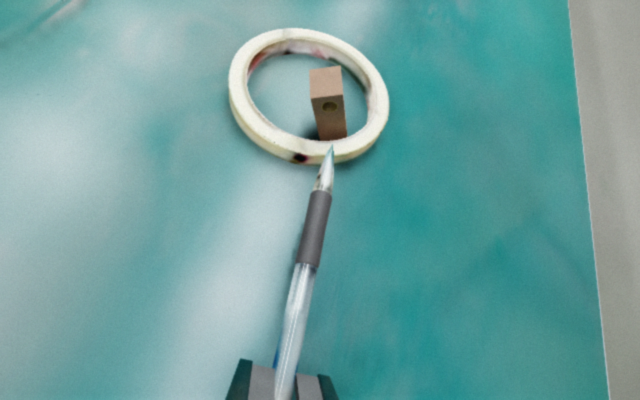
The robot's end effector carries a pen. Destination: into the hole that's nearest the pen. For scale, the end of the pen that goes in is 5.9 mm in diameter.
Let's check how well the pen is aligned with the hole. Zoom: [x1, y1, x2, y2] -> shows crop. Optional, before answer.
[260, 50, 400, 190]
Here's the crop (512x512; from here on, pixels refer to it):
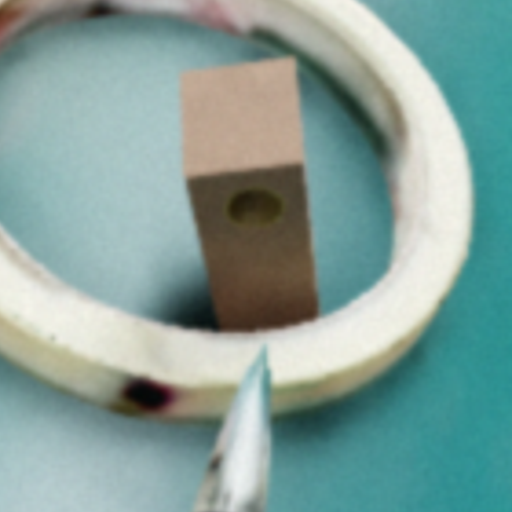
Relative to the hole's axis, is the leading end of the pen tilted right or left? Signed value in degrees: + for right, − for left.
+13
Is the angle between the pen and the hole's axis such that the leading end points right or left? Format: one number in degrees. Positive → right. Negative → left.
+13
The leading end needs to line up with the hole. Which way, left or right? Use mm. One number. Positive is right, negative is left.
-0.1
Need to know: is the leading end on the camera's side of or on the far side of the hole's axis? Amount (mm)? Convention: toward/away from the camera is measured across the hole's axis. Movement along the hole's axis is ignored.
Camera's side, 2.6 mm
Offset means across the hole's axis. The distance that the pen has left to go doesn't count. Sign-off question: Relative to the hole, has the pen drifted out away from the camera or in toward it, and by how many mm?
In toward the camera, 2.6 mm
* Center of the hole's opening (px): (254,208)
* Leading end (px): (264,344)
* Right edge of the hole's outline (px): (282,206)
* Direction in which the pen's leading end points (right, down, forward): [0.19, -0.89, 0.42]
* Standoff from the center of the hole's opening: 23.8 mm
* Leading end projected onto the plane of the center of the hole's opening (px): (254,194)
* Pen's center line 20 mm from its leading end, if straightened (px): (274,487)
